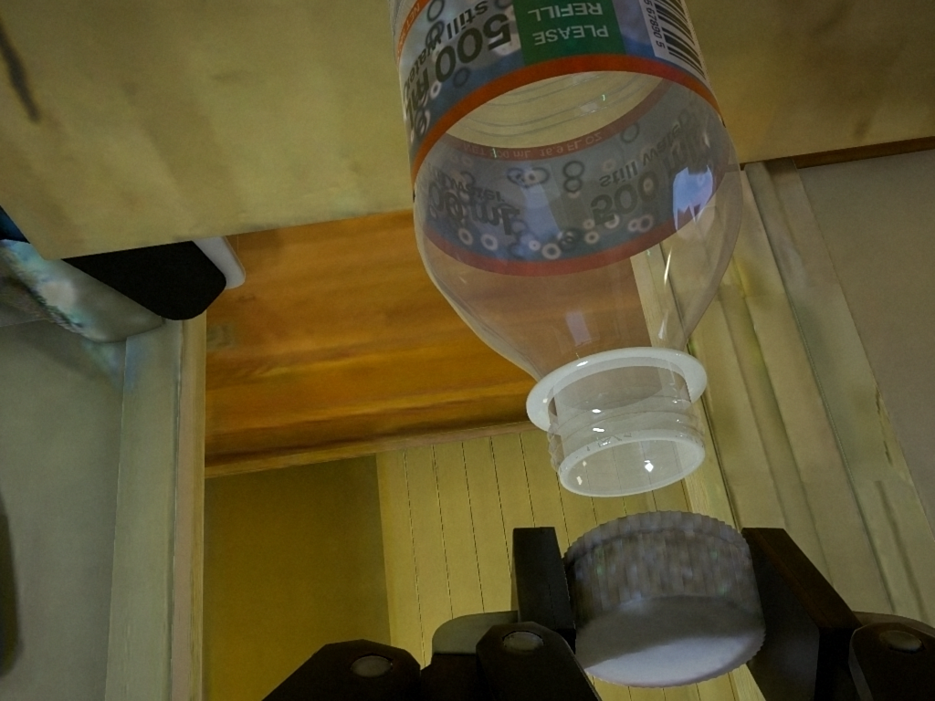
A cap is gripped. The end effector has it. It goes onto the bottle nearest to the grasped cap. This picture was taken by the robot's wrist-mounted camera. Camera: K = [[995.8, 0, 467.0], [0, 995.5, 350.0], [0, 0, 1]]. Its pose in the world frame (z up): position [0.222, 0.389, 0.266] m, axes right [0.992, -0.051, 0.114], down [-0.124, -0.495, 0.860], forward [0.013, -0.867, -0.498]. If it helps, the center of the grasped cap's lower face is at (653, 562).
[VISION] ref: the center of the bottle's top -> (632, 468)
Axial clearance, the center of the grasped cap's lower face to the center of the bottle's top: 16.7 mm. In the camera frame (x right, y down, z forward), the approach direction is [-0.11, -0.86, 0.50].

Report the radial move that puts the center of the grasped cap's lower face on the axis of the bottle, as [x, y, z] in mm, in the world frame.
[-0.1, -0.4, 0.0]

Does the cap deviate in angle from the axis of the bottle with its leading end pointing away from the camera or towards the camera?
away

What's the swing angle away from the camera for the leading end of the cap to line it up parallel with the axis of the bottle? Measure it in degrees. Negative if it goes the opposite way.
-15

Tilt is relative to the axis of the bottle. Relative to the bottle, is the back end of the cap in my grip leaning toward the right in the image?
No

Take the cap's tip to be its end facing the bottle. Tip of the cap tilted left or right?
Right

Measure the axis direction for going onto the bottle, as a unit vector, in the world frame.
[0.00, 0.00, -1.00]

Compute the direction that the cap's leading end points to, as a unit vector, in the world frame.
[0.09, -0.25, -0.96]

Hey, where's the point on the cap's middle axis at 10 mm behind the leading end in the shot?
(662, 618)

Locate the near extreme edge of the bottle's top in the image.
(625, 440)

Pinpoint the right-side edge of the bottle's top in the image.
(706, 454)

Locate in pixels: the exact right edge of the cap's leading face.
(749, 549)

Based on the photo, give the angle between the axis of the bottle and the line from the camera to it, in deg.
68

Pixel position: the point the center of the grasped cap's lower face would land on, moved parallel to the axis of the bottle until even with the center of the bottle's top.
(633, 468)
